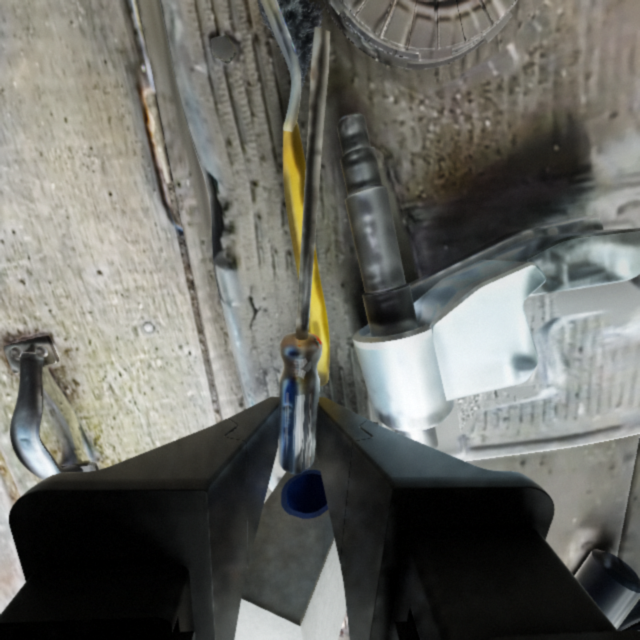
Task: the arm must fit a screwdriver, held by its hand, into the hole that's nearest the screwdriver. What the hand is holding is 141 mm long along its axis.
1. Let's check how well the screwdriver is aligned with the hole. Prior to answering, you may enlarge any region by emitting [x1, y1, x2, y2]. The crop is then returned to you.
[190, 340, 400, 550]
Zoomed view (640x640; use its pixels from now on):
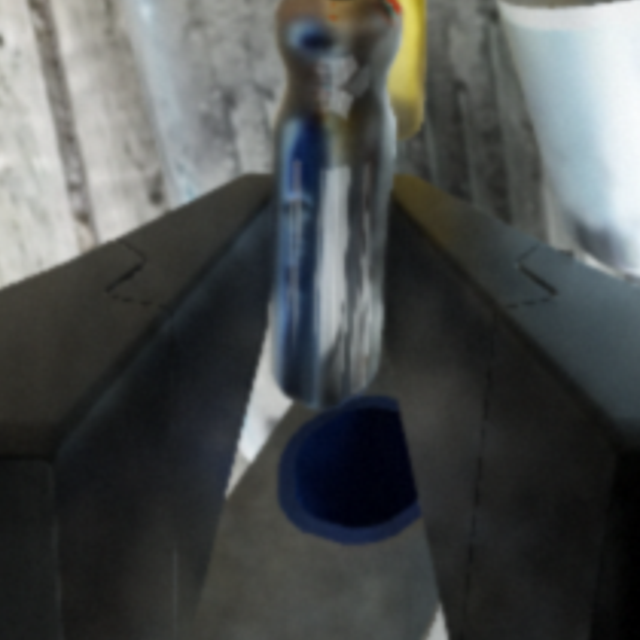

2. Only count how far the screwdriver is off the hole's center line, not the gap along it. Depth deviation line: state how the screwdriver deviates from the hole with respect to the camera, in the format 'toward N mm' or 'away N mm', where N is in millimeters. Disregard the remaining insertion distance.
away 2.2 mm

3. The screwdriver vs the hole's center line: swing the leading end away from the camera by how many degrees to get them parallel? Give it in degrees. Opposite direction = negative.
-8

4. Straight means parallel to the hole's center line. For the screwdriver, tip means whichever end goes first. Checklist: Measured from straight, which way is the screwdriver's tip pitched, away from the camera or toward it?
The tip is pitched 8° away from the camera.

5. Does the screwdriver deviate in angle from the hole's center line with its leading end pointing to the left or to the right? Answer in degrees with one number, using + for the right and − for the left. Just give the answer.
-9

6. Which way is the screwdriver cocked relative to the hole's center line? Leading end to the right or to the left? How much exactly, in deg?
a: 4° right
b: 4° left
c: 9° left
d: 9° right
c
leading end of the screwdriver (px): (321,379)
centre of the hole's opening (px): (364,462)
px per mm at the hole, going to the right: 7.5
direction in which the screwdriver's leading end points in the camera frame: [-0.07, 0.94, 0.35]
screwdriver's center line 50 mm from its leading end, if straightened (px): (266,28)
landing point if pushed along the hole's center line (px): (333,456)
